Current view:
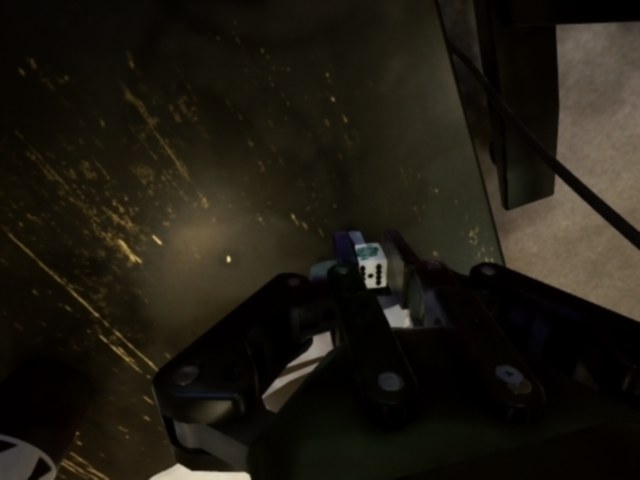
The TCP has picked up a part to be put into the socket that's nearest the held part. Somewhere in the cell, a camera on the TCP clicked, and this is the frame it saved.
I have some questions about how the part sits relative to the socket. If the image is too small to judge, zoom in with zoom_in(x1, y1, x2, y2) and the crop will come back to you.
zoom_in(310, 220, 410, 320)
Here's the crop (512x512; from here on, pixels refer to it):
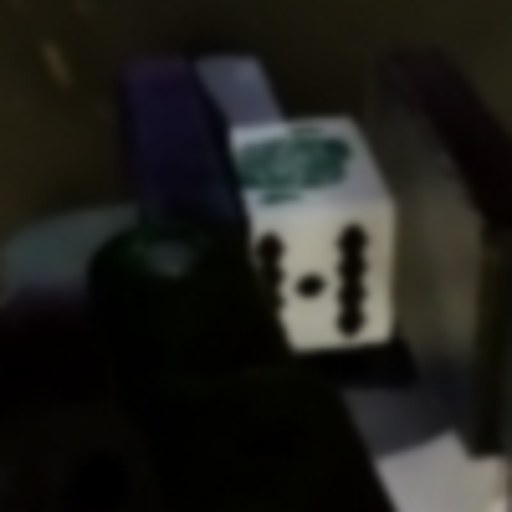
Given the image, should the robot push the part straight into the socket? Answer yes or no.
No. Turn the part 4° clockwise, as seen from its back end. Then push it straight in.
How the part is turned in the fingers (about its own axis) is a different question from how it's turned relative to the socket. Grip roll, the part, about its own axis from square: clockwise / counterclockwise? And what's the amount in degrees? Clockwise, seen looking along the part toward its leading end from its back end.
3° counterclockwise
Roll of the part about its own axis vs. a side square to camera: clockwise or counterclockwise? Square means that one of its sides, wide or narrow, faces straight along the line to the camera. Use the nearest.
counterclockwise
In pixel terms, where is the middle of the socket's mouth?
(293, 324)
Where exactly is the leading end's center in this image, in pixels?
(290, 303)
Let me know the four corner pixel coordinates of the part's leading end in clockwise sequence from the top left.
(193, 263), (350, 246), (394, 346), (224, 364)
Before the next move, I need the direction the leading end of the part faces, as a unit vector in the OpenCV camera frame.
[0.05, 0.86, 0.51]
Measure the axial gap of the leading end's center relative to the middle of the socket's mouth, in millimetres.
2
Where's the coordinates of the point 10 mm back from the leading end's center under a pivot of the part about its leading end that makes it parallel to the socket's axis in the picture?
(295, 216)
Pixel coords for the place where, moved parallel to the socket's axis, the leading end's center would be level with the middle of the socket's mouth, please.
(289, 323)
